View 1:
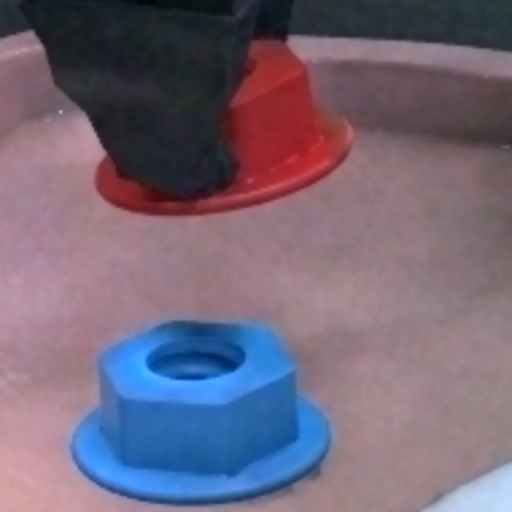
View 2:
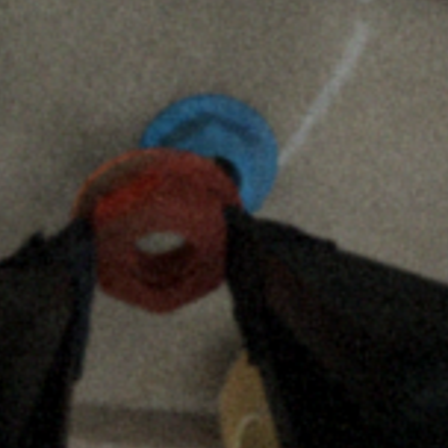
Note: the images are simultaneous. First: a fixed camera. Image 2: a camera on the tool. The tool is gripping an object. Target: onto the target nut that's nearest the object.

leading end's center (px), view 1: (225, 166)
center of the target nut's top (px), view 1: (195, 358)
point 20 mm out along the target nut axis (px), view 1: (186, 217)
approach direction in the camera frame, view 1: [0.08, 0.92, 0.39]
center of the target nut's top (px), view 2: (212, 183)
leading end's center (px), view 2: (157, 221)
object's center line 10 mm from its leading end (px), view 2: (160, 251)
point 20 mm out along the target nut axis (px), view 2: (222, 222)
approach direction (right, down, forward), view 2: [0.05, -0.44, 0.89]
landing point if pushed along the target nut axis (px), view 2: (153, 178)
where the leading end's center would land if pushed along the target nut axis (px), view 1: (233, 316)
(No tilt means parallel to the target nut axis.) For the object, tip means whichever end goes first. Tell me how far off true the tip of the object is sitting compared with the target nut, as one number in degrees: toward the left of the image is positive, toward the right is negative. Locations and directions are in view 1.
-7.1°
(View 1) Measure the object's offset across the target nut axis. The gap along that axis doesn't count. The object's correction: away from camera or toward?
Toward the camera.
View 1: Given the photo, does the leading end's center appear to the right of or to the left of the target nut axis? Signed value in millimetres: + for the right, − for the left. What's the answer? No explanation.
+5.4
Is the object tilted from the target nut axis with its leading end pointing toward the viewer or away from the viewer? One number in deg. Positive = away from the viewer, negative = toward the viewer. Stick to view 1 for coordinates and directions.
-1.1
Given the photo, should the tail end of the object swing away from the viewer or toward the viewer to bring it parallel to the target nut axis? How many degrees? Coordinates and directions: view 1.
1.1° toward
